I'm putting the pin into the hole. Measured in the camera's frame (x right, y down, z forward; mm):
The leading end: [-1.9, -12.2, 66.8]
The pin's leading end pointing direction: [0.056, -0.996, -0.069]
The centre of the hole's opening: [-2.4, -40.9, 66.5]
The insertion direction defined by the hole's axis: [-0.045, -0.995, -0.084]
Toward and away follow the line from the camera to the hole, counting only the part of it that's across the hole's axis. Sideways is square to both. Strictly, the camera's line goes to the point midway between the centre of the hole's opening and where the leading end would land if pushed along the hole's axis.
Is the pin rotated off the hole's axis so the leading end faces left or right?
right
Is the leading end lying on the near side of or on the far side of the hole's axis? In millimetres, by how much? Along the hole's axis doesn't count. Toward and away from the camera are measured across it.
near side, 2.2 mm
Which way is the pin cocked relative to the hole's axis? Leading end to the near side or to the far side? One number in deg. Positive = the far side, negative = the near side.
1
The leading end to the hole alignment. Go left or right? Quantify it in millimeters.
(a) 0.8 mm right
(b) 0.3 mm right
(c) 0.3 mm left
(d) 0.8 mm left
a
